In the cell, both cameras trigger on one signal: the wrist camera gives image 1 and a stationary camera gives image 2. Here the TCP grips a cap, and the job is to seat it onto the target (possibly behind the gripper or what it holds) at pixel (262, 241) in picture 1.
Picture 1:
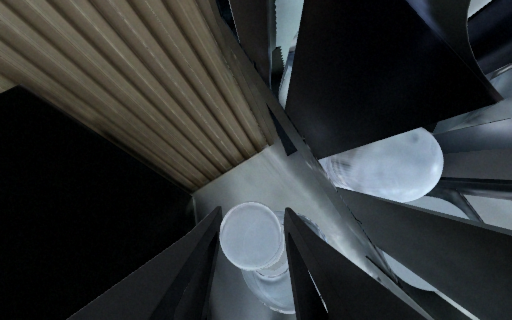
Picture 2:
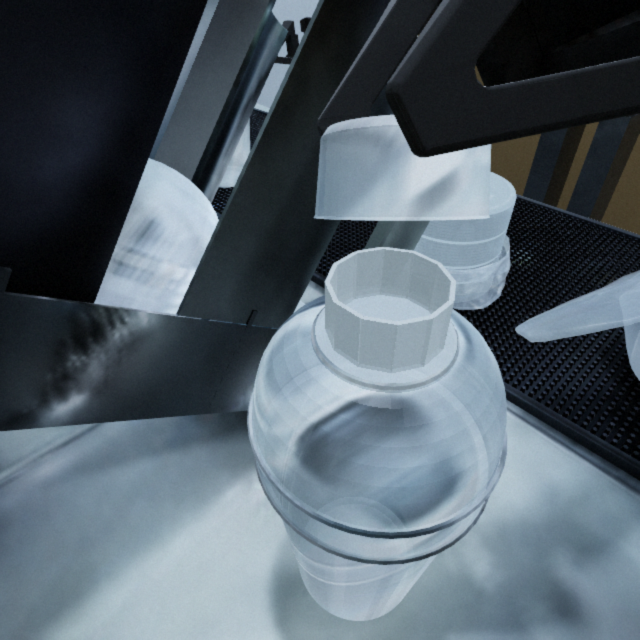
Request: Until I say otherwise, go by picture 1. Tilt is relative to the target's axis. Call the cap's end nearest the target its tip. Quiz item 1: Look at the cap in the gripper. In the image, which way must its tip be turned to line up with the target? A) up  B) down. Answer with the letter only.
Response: B

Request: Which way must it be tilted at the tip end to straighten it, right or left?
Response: right

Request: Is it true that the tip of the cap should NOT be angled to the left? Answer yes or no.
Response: yes
